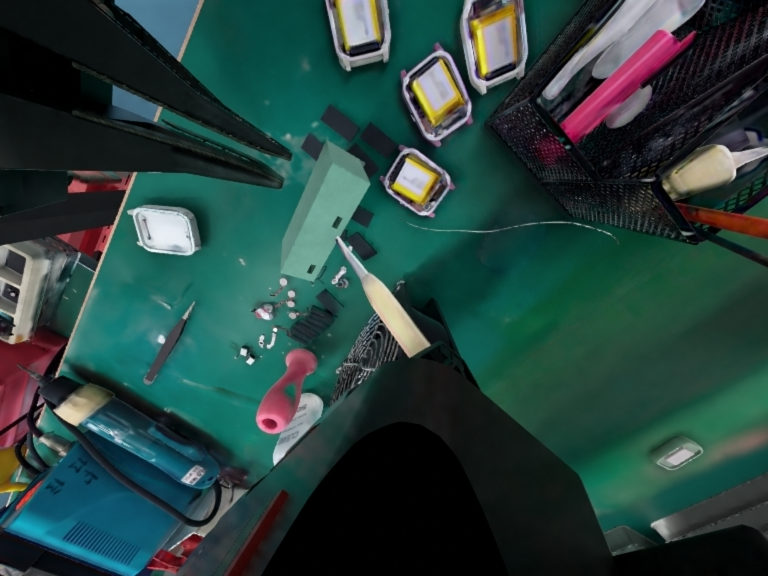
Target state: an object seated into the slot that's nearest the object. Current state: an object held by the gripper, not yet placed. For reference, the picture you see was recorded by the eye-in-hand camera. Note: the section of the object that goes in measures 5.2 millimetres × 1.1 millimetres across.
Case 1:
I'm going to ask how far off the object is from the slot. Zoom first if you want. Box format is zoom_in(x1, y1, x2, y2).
zoom_in(300, 180, 400, 280)
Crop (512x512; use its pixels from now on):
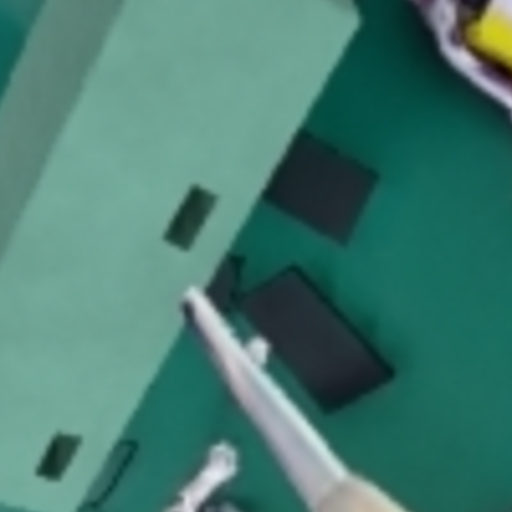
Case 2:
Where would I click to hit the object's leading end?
[187, 297]
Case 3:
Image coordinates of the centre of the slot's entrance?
[190, 218]
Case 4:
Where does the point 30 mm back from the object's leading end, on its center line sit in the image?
[332, 494]
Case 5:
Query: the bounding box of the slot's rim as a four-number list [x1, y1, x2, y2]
[161, 184, 219, 251]
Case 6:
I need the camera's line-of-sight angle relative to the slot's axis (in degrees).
31°
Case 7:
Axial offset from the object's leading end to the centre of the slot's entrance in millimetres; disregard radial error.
4.6 mm
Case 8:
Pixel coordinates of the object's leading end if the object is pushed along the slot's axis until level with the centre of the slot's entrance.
[183, 272]
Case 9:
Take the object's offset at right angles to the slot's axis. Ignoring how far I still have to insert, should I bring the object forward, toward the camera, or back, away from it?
I should bring it forward.
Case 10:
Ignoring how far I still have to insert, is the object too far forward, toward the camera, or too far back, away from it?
It's too far back.
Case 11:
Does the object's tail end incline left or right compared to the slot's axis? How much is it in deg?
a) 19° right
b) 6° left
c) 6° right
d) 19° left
a
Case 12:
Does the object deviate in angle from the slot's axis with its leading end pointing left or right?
left
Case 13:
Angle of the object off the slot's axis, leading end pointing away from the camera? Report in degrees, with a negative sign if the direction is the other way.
-12
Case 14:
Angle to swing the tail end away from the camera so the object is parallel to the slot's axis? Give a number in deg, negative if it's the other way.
-12
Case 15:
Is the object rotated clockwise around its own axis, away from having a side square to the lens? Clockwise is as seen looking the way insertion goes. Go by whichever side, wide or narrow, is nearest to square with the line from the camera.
no
